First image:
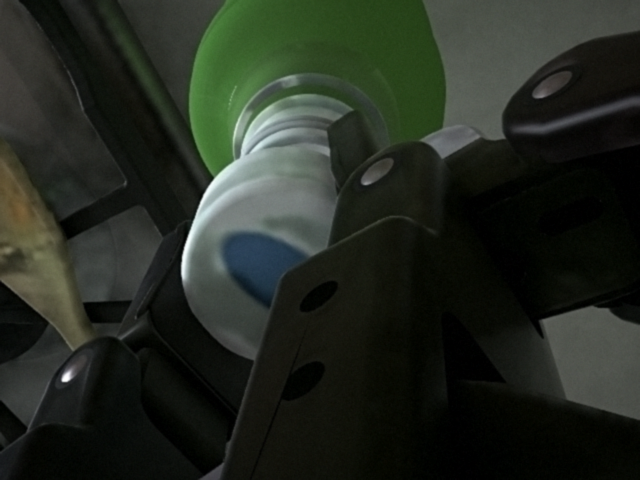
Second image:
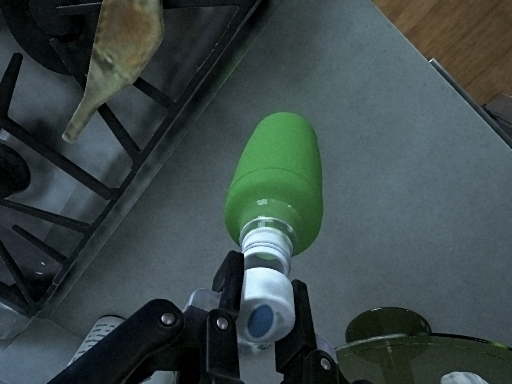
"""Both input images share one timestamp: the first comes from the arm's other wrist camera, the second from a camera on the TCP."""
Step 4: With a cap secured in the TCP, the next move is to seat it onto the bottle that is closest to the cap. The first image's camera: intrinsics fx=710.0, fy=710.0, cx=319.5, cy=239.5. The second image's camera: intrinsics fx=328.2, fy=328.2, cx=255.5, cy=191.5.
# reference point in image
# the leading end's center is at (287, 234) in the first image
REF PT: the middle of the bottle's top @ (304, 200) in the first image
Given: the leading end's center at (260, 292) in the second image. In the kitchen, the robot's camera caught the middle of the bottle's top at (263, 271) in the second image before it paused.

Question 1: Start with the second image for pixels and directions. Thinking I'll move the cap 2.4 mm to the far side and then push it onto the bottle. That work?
Not yet. Tilt the cap's rear end 6° left, pivoting on its leading end. Then make that move, and guide it straight on.
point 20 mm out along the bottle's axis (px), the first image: (298, 252)
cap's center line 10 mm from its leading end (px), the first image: (285, 259)
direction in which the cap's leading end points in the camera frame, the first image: [-0.01, -0.39, 0.92]
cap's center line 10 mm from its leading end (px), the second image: (260, 308)
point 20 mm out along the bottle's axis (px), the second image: (259, 301)
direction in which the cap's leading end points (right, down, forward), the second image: [0.02, -0.47, 0.88]
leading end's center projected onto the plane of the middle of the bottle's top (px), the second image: (264, 268)
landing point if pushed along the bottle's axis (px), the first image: (293, 193)

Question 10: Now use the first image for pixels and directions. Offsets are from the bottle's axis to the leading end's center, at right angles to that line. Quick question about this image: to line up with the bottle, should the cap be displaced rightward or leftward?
It should be displaced rightward.

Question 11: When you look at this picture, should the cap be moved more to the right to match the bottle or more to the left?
right
